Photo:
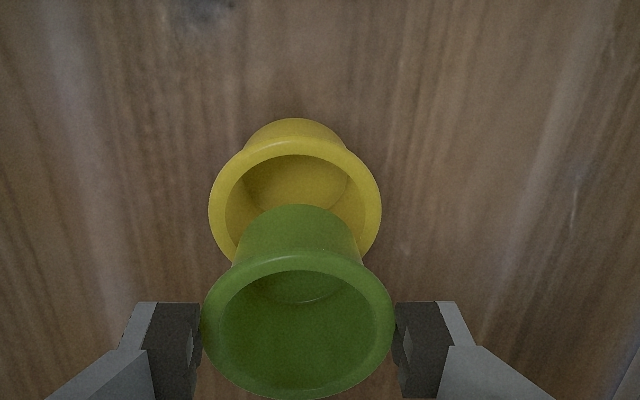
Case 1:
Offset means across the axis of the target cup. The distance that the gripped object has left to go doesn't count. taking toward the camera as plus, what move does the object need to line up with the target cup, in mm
+13.1 mm
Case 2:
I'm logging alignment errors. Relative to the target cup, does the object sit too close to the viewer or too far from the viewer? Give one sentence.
It sits too far from the viewer.
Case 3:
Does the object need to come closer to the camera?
Yes.
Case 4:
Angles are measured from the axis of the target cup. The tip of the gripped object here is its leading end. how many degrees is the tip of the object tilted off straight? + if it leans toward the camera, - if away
-2°
